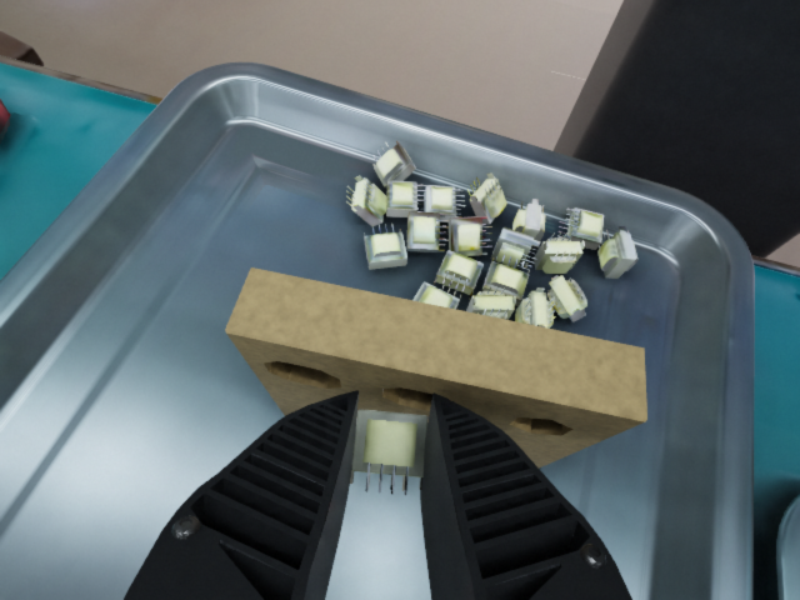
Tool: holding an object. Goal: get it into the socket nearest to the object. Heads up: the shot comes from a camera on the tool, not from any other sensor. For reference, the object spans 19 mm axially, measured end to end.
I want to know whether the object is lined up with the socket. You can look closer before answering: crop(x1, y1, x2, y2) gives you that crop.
crop(290, 310, 500, 520)
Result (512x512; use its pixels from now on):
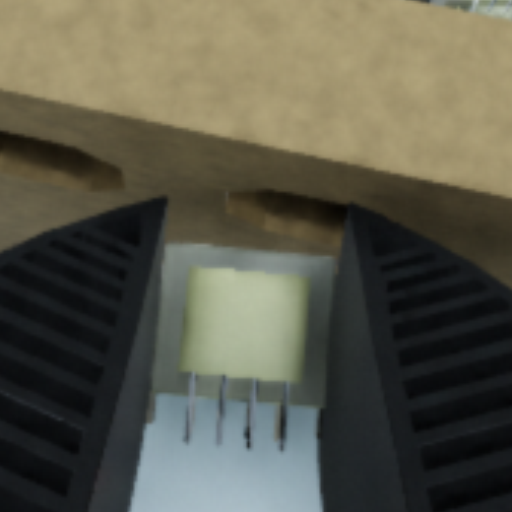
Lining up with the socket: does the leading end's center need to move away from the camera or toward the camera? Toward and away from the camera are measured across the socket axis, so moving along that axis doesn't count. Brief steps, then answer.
Leading end at (250, 250), socket at (317, 221)
Gap along the axis ≈ 5.3 mm
Pushed straight in, it lands at (261, 201)
Its miss has a component of 7.8 px toward the camera
Scale that way ≈ 2.62 px/mm
Offset = 7.8 / 2.62 = 3.0 mm
=> away
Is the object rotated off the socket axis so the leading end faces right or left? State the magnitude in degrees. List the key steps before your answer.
Leading end at (250, 250)
10 mm back along its center line: (241, 351)
If it were straight, that would be at (230, 348)
The difference has a component of 11.5 px right
At about 9.9 px/mm, that's 11.5 / 9.9 = 1.2 mm
Its tail end leans asin(1.2 / 10) = 7° that way, so its leading end points left
=> left, 7°
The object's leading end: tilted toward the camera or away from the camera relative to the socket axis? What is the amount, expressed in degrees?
toward, 11°
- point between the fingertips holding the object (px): (244, 318)
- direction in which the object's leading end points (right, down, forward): [0.09, -0.95, 0.29]
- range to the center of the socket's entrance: 12.6 cm
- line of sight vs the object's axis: 87°
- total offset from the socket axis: 7.0 mm
